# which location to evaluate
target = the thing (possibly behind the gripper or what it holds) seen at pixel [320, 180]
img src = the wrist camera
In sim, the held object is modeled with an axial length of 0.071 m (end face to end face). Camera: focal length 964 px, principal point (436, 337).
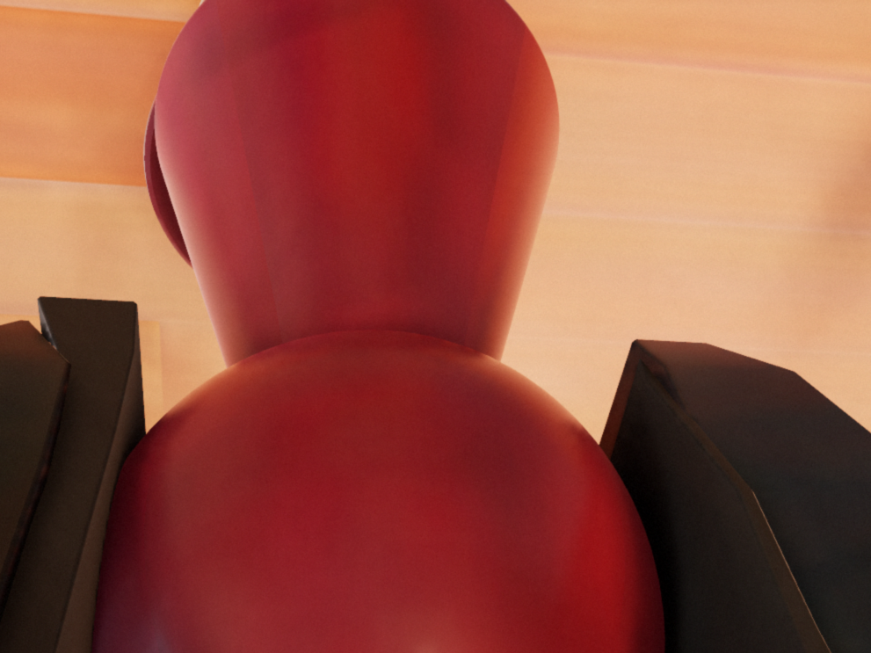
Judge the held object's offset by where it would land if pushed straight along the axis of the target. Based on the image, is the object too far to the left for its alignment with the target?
No
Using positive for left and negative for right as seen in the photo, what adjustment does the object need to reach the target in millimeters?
+4.3 mm
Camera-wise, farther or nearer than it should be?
Nearer
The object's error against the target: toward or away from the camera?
Toward
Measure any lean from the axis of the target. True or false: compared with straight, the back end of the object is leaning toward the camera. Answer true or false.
false
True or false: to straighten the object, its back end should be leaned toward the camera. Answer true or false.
true
